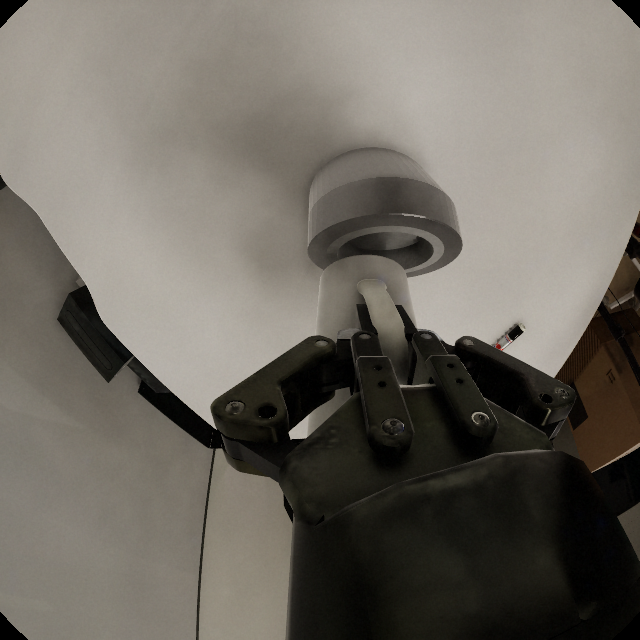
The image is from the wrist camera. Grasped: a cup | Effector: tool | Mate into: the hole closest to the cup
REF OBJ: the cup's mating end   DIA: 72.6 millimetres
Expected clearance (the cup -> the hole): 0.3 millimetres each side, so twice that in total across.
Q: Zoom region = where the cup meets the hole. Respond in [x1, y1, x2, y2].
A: [270, 150, 480, 360]
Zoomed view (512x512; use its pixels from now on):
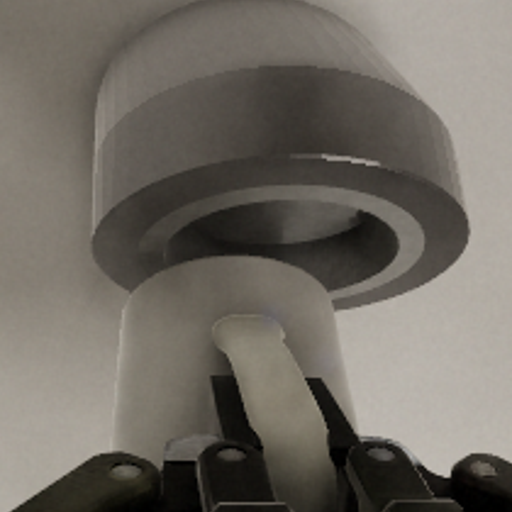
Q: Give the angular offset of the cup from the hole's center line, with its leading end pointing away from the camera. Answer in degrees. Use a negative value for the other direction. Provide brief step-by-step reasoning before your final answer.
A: If it were straight, the cup would be seen about 71° from end-on
It's seen about 58° from end-on
Its tail end leans 71 - 58 = 13° towards the camera, so its leading end points away from the camera
So: 13
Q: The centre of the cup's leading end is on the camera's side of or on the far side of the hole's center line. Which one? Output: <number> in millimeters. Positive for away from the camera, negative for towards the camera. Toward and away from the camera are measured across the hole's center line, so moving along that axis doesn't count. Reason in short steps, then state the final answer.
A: Leading end at [227, 316], hole at [281, 255]
Gap along the axis ≈ 12.1 mm
Pushed straight in, it lands at [226, 282]
Its miss has a component of 24.8 px away from the camera
Scale that way ≈ 1.2 px/mm
Offset = 24.8 / 1.2 = 20.7 mm
So: 20.7
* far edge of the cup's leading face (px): [233, 365]
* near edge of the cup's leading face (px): [219, 253]
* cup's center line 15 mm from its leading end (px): [230, 356]
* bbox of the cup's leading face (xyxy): [122, 253, 331, 366]
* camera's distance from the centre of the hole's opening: 22.8 cm
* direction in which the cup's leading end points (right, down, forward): [0.01, -0.91, 0.41]
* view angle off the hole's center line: 66 degrees
